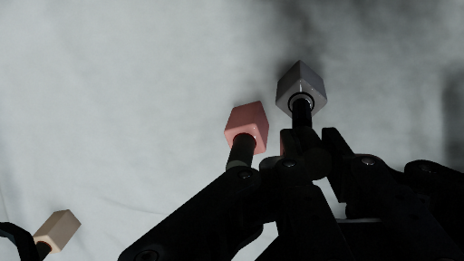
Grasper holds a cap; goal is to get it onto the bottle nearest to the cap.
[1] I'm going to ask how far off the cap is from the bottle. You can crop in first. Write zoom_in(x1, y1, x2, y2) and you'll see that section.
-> zoom_in(250, 110, 360, 220)
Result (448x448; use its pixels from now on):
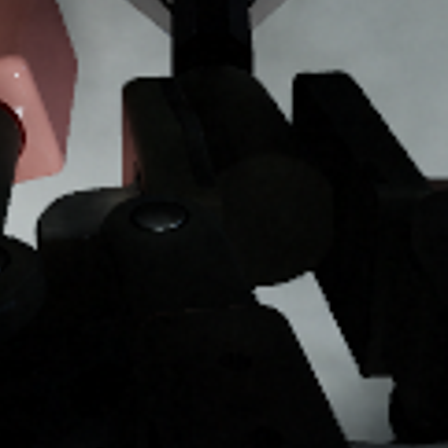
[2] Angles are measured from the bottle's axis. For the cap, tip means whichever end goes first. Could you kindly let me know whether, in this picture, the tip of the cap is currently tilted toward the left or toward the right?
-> The tip is tilted toward the left.
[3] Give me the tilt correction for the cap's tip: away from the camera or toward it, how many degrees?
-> Toward the camera, 11°
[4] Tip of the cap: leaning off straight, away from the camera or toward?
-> Away
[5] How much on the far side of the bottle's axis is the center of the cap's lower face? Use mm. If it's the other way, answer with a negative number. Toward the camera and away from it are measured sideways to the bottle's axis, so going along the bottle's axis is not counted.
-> -0.1
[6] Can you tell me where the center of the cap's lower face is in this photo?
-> (213,121)
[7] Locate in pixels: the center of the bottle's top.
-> (212,68)
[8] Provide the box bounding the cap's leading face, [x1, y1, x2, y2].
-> [152, 64, 274, 177]
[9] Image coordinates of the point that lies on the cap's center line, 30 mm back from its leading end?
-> (257,206)
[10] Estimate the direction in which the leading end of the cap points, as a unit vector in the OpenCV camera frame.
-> [0.04, -0.30, 0.95]
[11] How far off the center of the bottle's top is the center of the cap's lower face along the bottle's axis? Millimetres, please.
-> 15.6 mm
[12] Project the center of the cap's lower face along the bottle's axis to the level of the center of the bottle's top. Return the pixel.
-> (211,68)
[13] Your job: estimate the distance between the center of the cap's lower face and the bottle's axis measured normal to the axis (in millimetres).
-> 0.2 mm
